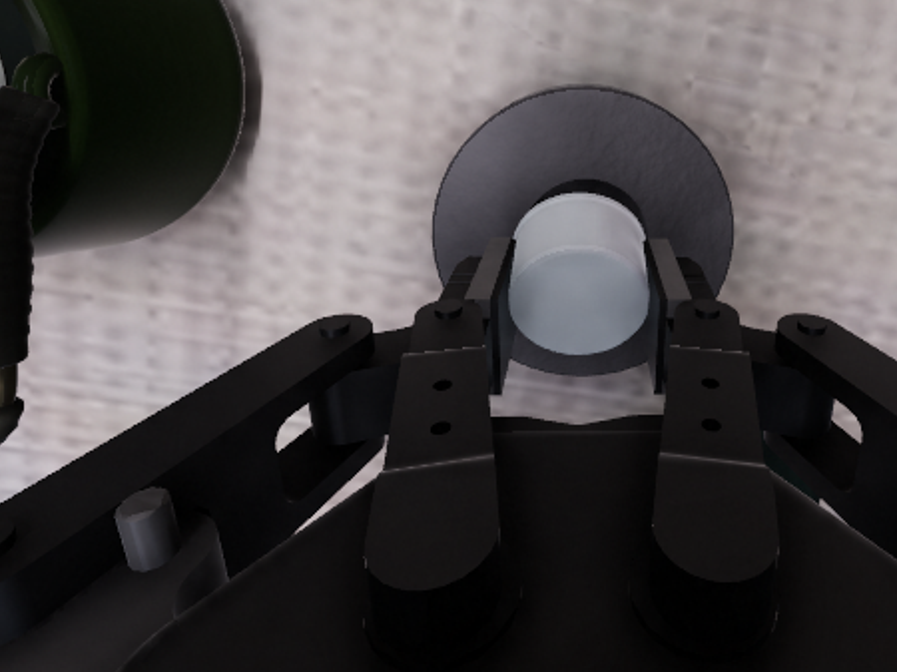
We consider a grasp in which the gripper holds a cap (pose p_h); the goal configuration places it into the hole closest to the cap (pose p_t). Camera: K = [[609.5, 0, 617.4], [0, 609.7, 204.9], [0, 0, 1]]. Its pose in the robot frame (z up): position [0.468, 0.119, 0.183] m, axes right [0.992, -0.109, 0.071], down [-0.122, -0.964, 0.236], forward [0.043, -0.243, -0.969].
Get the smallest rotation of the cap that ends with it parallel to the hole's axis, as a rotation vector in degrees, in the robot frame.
[-18, 3, 0]
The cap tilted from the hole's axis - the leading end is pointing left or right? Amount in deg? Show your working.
Leading end at [579, 249]
20 mm back along its center line: [579, 301]
If it were straight, that would be at [580, 277]
The difference has a component of 2.7 px left
At about 4.45 px/mm, that's 2.7 / 4.45 = 0.6 mm
Its rear end leans asin(0.6 / 20) = 2° that way, so its leading end points right
Answer: 2° right
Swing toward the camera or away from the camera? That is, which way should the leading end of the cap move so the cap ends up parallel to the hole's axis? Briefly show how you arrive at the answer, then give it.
Leading end at [579, 249]
20 mm back along its center line: [579, 301]
If it were straight, that would be at [580, 277]
The difference has a component of 25.8 px away from the camera
At about 4.17 px/mm, that's 25.8 / 4.17 = 6.2 mm
Its rear end leans asin(6.2 / 20) = 18° that way, so its leading end points toward the camera
Answer: Away
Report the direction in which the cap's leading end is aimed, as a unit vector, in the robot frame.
[0.05, 0.31, -0.95]
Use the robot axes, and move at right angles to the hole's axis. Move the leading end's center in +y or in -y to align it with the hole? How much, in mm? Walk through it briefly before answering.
Move right ≈ 1.7 mm, along [1.00, -0.07, 0.00]
Move away from the camera ≈ 2.1 mm, along [-0.07, -1.00, 0.00]
y: 1.7 × -0.07 + 2.1 × -1.0 = -2.2 mm
Answer: 2.2 mm -y
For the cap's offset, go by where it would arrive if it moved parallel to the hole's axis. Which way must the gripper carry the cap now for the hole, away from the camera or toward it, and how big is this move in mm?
Away from the camera, 2.1 mm.
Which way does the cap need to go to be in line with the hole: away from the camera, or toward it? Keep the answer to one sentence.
It needs to go away from the camera.
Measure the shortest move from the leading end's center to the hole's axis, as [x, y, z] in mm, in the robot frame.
[1.5, -2.2, 0.0]
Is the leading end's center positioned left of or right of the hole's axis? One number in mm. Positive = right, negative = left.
-1.7
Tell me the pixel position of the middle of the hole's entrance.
[585, 240]
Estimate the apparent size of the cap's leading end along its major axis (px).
134
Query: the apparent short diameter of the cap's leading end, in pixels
109
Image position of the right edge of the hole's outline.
[648, 237]
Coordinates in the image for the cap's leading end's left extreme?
[512, 252]
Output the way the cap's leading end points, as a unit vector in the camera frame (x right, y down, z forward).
[-0.05, -0.53, 0.85]
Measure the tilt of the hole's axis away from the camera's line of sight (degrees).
17
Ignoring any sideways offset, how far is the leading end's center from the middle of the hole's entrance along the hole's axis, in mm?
14.6 mm
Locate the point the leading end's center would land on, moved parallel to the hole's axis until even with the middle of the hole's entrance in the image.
[579, 233]
